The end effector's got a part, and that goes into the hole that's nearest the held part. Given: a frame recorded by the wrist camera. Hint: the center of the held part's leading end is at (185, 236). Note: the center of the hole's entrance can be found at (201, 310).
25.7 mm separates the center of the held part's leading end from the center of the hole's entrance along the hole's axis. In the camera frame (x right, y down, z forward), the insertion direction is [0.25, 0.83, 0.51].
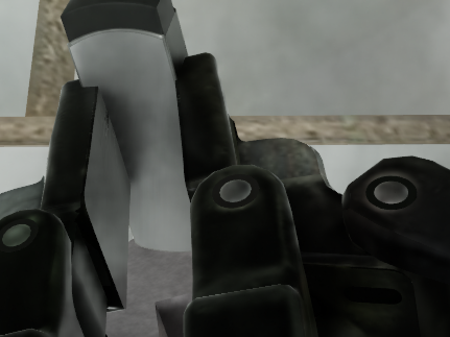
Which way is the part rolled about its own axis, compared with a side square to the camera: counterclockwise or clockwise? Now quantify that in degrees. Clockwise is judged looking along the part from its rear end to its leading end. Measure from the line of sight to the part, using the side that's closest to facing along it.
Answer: clockwise, 23.6°
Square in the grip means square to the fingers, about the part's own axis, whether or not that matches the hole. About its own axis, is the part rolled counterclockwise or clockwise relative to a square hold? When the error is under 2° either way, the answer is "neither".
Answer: clockwise
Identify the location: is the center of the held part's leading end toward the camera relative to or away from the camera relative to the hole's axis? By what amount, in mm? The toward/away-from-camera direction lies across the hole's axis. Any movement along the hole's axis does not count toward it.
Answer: toward, 4.4 mm
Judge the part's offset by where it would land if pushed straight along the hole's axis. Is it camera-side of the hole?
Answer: Yes.
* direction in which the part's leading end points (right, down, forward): [0.24, 0.84, 0.50]
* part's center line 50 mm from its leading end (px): (118, 17)
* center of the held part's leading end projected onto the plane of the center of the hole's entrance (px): (213, 324)
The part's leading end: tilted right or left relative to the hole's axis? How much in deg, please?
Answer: left, 0.9°
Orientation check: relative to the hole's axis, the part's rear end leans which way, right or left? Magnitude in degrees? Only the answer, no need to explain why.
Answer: right, 0.9°
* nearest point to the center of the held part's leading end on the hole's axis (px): (172, 223)
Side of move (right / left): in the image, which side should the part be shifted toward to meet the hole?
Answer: Left
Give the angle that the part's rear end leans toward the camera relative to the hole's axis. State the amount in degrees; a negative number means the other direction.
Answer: -0.6
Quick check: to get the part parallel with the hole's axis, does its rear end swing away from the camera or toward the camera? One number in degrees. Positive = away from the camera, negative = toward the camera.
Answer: -0.6
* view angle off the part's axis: 47.5°
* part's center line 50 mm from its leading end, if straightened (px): (114, 20)
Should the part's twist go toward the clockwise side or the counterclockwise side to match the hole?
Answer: counterclockwise
